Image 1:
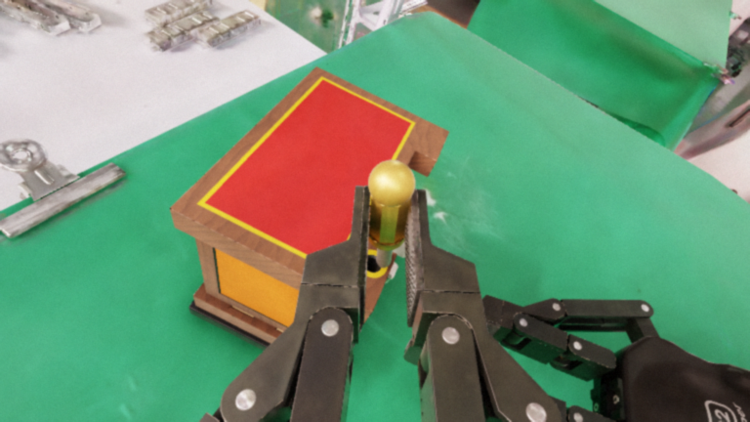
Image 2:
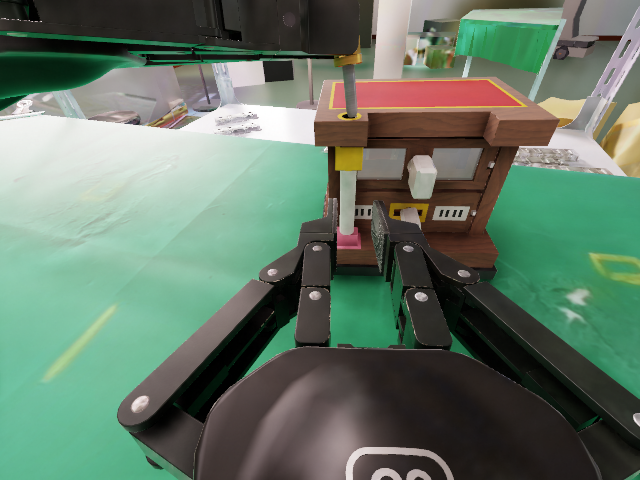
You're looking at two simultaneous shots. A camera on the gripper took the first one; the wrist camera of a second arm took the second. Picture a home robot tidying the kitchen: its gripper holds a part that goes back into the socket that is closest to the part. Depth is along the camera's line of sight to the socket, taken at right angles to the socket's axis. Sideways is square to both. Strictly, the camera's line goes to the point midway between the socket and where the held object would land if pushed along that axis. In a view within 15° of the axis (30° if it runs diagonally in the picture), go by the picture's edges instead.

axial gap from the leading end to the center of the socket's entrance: 1 mm
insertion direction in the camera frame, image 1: [-0.27, 0.57, 0.77]
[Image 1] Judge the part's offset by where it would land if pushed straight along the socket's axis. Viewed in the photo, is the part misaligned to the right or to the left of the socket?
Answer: Right
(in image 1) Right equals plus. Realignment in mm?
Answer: -4 mm
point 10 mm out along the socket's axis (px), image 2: (350, 96)
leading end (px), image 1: (383, 263)
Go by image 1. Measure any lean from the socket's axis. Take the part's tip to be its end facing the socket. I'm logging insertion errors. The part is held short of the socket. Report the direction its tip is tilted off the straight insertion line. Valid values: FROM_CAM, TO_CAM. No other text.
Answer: FROM_CAM
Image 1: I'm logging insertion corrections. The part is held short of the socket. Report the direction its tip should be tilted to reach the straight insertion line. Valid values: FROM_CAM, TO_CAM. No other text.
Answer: TO_CAM
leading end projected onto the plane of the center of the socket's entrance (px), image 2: (352, 118)
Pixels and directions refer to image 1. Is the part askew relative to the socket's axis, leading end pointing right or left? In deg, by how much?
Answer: 11 degrees right
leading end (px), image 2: (352, 116)
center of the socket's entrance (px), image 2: (349, 116)
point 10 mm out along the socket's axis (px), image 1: (379, 251)
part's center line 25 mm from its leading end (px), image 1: (386, 232)
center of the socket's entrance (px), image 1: (372, 263)
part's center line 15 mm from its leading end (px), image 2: (349, 85)
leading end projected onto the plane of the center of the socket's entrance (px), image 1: (382, 264)
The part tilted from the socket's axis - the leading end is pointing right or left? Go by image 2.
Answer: right
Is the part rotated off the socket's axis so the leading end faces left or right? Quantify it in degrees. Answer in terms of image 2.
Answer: 7 degrees right
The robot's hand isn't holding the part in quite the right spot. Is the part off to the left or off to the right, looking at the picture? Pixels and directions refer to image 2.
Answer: It's off to the right.
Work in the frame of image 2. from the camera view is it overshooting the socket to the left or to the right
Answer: to the right
